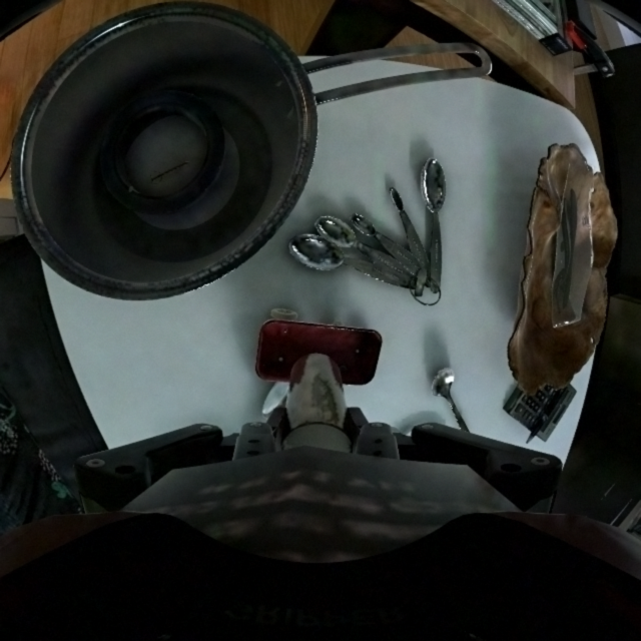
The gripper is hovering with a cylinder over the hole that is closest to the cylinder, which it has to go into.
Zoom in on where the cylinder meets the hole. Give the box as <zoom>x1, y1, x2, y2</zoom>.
<zoom>160, 260, 460, 560</zoom>
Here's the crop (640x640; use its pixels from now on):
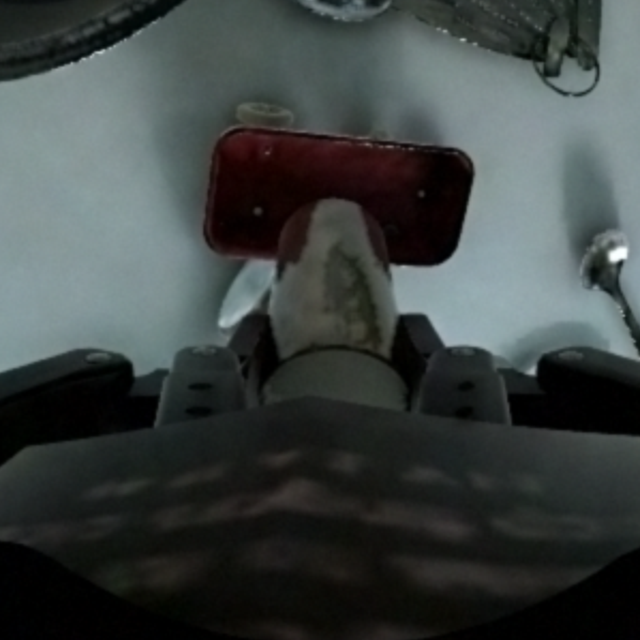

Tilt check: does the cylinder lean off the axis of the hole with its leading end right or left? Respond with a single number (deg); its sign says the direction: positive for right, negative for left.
14

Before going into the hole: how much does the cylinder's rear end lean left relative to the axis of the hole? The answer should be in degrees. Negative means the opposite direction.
14

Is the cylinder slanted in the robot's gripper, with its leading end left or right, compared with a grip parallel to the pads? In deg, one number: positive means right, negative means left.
-1
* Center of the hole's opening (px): (345, 203)
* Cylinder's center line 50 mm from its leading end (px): (333, 333)
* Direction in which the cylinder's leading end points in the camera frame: [-0.02, -0.26, 0.97]
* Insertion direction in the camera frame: [-0.26, -0.25, 0.93]
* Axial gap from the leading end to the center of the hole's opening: 34.2 mm
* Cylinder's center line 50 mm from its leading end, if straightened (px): (383, 330)
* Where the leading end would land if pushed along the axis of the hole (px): (307, 207)
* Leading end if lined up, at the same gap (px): (374, 242)
